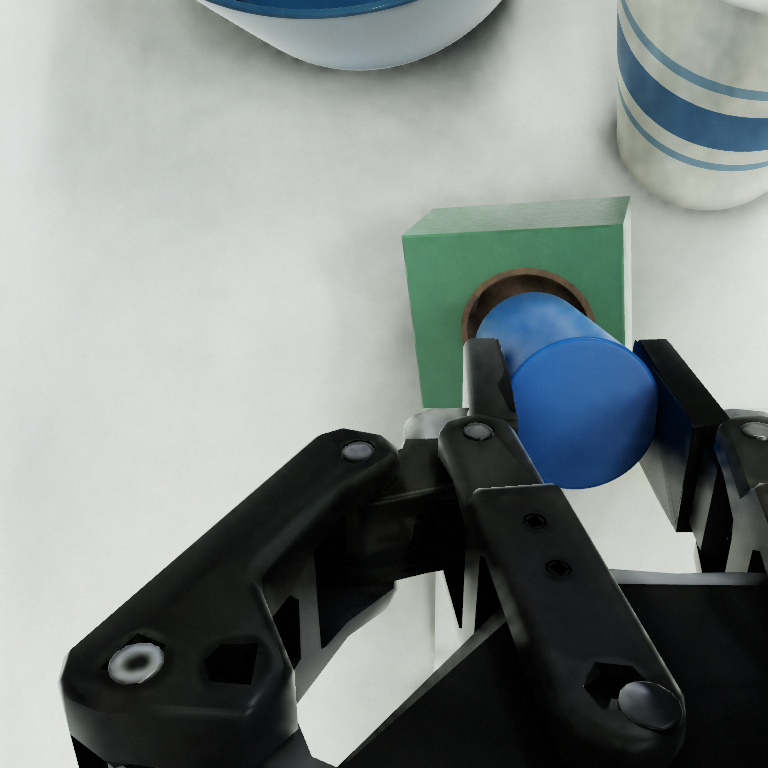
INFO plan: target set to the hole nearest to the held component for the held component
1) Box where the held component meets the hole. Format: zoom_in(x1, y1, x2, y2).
zoom_in(310, 220, 640, 550)
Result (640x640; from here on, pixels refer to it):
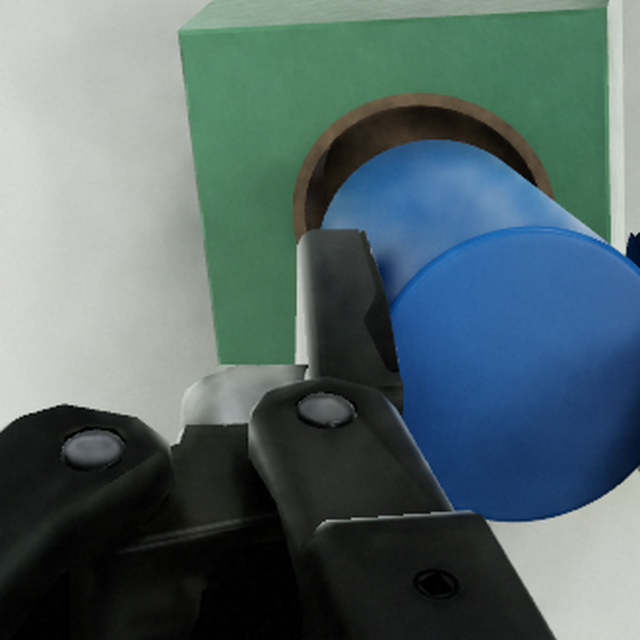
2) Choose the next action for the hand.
Swing the held component's back end 12° to the left and 16° away from the viewer, pivoting on its leading end. Shift the held component 2.7 mm to the left and 2.5 mm away from the viewer. Then guide it straight in.
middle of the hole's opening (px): (421, 219)
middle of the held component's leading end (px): (429, 250)
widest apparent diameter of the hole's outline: 240 px
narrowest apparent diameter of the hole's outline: 219 px
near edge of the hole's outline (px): (467, 114)
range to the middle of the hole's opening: 22.6 cm
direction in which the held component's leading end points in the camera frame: [0.02, -0.24, 0.97]
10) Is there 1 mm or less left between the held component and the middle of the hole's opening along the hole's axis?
no
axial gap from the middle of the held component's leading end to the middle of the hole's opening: 14.4 mm
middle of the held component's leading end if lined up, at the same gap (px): (403, 257)
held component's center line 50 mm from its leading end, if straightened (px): (354, 428)
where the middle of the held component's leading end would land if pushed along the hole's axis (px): (445, 212)
